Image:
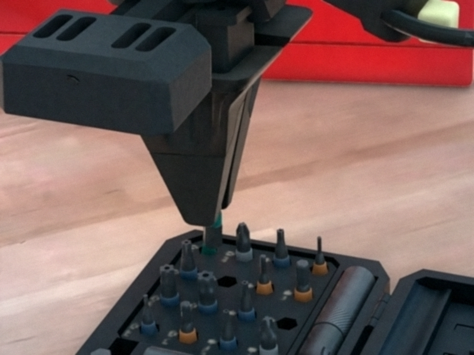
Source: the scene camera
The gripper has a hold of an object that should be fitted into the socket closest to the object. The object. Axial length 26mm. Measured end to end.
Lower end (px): (212, 244)
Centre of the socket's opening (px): (227, 281)
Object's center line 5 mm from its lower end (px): (213, 233)
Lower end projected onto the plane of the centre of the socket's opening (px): (215, 275)
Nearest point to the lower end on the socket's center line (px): (225, 251)
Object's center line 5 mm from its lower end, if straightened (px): (212, 233)
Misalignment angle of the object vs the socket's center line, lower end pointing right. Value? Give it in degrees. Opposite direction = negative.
-4
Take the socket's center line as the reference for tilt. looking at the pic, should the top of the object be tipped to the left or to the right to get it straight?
left
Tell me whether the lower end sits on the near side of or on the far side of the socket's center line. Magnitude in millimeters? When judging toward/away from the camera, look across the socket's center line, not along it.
Far side, 4.8 mm
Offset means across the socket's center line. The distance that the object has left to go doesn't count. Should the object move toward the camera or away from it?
toward
